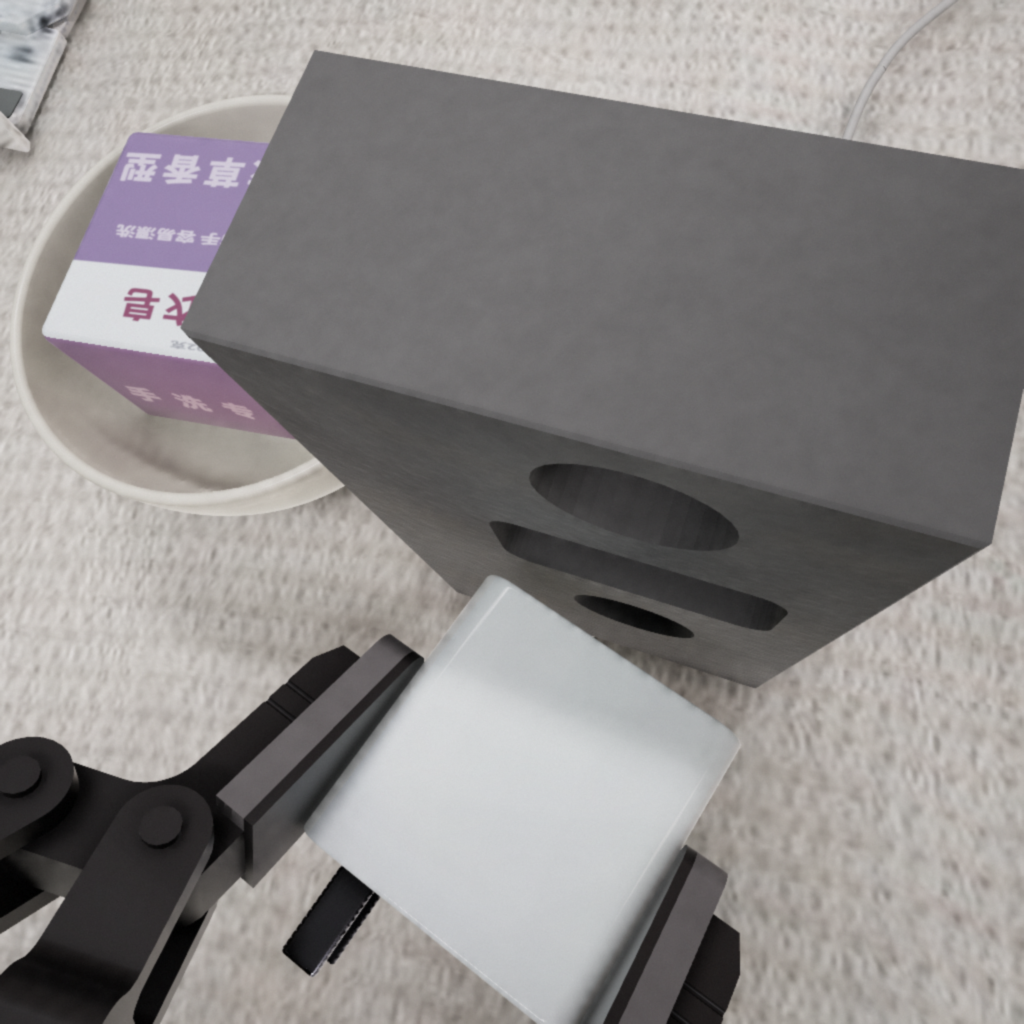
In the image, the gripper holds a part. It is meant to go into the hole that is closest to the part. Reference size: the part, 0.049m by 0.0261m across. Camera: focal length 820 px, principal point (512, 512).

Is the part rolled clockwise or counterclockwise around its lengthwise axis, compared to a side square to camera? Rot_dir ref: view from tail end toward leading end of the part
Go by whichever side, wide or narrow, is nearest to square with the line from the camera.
counterclockwise
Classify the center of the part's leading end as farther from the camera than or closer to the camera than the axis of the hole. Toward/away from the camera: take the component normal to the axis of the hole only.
farther
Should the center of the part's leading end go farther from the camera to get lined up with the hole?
no
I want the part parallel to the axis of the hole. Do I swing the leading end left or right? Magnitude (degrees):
16 degrees left
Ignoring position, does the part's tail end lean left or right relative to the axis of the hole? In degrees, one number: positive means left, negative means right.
16
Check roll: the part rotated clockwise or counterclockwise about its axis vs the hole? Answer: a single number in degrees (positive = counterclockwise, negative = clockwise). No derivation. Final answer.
-4
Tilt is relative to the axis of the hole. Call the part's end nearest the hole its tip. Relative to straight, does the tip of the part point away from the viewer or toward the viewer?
away
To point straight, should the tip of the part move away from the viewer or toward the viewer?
toward
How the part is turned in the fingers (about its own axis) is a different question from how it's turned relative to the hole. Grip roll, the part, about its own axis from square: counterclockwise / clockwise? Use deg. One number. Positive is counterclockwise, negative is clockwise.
-2
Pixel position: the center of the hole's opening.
(632, 577)
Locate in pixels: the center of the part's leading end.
(606, 665)
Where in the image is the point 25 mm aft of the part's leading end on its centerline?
(523, 790)
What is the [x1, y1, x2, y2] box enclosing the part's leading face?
[487, 565, 750, 756]
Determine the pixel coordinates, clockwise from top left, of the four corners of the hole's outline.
(483, 515), (794, 607), (766, 634), (507, 555)
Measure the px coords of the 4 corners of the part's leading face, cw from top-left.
(487, 565), (750, 740), (714, 756), (494, 606)
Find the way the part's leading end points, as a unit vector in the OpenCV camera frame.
[0.57, -0.77, 0.29]
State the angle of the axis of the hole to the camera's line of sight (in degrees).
78
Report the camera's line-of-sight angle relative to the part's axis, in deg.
78
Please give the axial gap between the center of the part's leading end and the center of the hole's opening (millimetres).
15
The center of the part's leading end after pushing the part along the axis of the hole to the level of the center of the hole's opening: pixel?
(631, 583)
